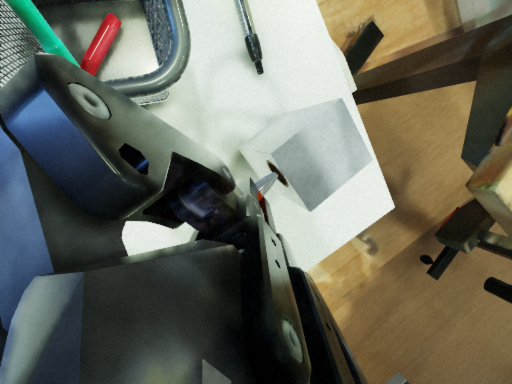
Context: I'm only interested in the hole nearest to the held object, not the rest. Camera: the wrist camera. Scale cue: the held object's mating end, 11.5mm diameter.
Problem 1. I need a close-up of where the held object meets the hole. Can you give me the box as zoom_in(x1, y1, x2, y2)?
zoom_in(230, 130, 330, 230)
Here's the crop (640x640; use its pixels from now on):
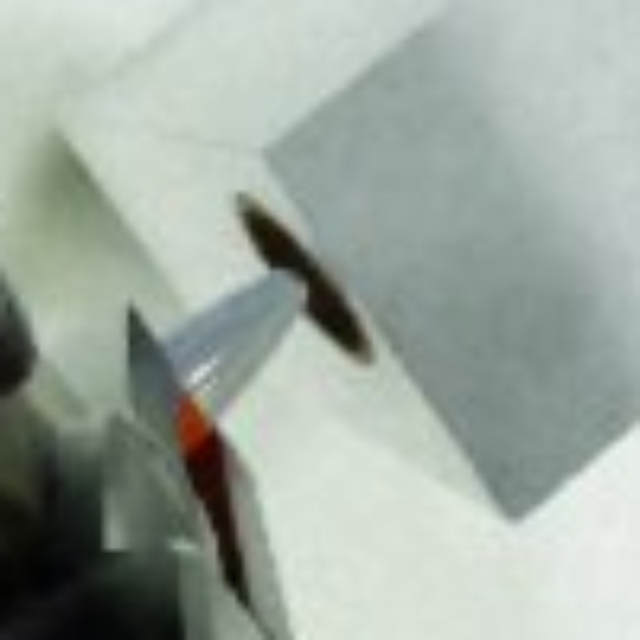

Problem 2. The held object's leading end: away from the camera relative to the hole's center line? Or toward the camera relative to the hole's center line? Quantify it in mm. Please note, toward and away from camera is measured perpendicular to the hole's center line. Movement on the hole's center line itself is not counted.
Hard to tell from this view: somewhere between 2.0 mm toward and 11.0 mm away. A closer look or another angle would help.

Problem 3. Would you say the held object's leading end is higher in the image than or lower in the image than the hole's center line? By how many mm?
Higher, 0.3 mm

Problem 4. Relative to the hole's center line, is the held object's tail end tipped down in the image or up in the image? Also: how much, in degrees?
Down, 3°

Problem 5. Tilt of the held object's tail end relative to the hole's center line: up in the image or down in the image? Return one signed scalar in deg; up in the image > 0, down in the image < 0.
-3
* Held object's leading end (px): (293, 284)
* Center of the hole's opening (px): (302, 280)
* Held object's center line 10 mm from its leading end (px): (217, 353)
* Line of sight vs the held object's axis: 69°
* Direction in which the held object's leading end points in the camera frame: [0.72, -0.65, 0.25]

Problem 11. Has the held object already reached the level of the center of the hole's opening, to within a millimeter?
Yes
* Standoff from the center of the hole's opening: 0.9 mm
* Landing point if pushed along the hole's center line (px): (300, 278)
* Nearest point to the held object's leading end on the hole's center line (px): (295, 286)
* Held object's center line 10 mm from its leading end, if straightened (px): (210, 351)
